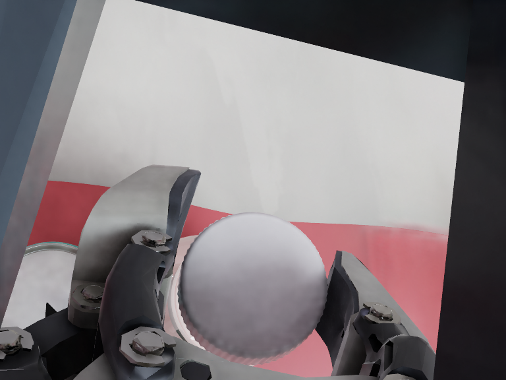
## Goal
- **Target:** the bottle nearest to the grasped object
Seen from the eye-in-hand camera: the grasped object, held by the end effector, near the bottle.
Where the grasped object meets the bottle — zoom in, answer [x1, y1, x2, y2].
[100, 110, 370, 380]
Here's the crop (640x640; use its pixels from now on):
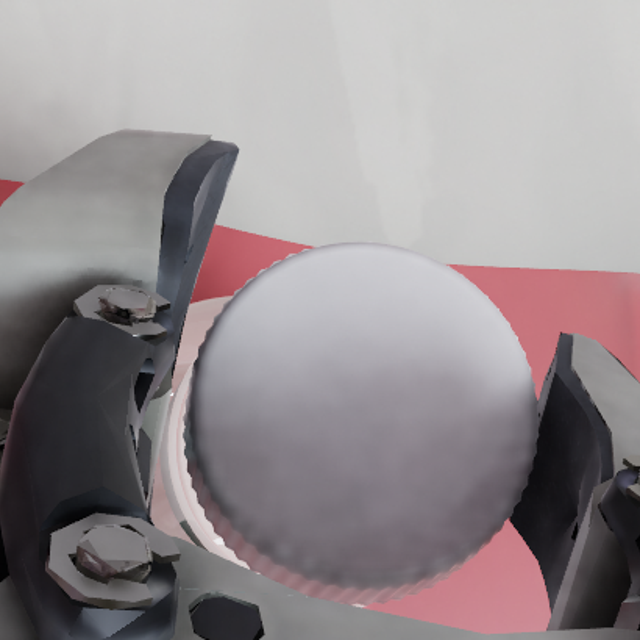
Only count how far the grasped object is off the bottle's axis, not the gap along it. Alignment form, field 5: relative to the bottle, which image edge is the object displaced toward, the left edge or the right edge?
Left edge
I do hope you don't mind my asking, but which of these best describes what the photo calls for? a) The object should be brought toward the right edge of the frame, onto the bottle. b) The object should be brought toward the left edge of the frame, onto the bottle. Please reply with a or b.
a
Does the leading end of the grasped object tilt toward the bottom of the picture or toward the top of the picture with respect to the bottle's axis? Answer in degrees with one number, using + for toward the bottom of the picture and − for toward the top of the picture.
10
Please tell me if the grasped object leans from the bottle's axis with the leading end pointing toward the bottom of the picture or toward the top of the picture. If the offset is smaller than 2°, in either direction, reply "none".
Down
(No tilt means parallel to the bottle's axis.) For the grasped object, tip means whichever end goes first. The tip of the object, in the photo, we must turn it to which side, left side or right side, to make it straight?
left
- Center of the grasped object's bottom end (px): (353, 430)
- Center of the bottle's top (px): (323, 441)
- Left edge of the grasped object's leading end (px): (182, 430)
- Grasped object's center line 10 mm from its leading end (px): (364, 410)
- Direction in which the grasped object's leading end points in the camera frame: [-0.13, 0.39, 0.91]
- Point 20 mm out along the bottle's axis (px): (350, 433)
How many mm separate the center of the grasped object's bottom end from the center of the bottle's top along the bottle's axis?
Can't tell exactly from nearly end-on: about 18 to 38 mm. A side view would help.
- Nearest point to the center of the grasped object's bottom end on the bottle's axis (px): (359, 431)
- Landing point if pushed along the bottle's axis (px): (317, 440)
